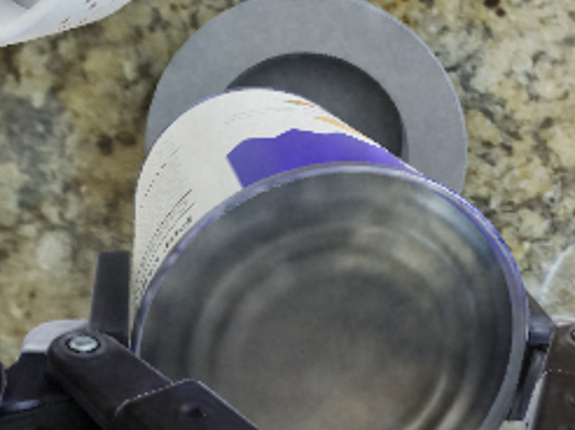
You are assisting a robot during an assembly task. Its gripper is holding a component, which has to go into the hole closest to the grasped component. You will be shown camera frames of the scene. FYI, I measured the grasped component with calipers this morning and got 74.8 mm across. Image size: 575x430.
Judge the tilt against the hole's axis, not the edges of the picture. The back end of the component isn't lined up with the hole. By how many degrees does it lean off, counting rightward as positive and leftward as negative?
+13°

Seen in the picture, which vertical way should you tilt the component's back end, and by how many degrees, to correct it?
Down, 3°

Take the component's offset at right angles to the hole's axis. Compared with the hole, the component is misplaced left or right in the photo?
Left

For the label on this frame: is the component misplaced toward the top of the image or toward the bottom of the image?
Bottom
